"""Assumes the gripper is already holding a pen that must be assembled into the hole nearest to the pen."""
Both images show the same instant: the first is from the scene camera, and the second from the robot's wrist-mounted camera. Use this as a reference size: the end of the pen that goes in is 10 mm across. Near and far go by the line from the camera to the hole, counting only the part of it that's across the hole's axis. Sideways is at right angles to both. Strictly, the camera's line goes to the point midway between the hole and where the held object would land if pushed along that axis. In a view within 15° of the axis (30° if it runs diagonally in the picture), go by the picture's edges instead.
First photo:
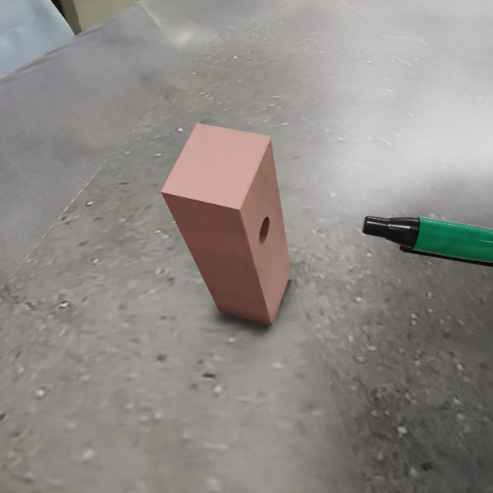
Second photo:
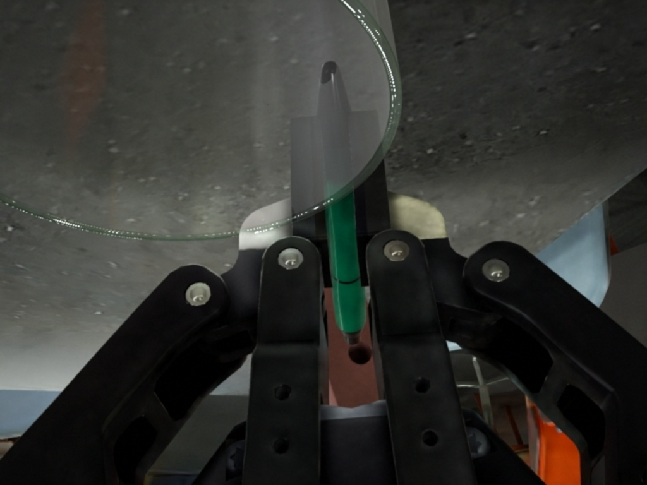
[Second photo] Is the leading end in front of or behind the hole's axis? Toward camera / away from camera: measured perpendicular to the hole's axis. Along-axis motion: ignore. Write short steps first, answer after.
The second photo: leading end at (352, 338), hole at (360, 352)
The first photo: leading end at (363, 224), hole at (264, 230)
Let g be the gap along the axis, d the offset away from the second photo's camera, and s the offset to the right in the second photo
s ≈ -5.6 mm
In the second photo it looks 3.5 mm out along the axis: 0.36 g + 0.93 d + 0.02 s = 3.5
In the first photo it looks 32.9 mm out along the axis: 0.96 g + 0.07 d - 0.26 s = 32.9
Solving: g = 33.4 mm, d = -9.1 mm
Answer: In front

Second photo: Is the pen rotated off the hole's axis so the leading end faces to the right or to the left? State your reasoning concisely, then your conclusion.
Leading end at (352, 338)
50 mm back along its center line: (347, 275)
If it were straight, that would be at (376, 287)
The difference has a component of 31.5 px to the left
At about 2.99 px/mm, that's 31.5 / 2.99 = 10.5 mm
Its tail end leans asin(10.5 / 50) = 12° that way, so its leading end points to the right
Answer: Right

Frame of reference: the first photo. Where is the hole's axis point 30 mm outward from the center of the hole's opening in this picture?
(346, 250)

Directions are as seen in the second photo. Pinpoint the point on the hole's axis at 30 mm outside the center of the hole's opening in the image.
(372, 329)

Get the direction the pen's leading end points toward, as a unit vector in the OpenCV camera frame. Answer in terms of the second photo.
[0.07, 0.55, 0.83]

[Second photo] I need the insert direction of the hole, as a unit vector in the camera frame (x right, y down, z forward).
[-0.12, 0.46, 0.88]

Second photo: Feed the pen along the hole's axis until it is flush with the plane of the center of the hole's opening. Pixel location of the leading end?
(340, 363)

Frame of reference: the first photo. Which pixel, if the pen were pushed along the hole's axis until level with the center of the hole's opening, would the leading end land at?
(272, 204)

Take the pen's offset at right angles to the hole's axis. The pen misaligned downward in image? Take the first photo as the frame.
No

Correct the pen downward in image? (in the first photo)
Yes
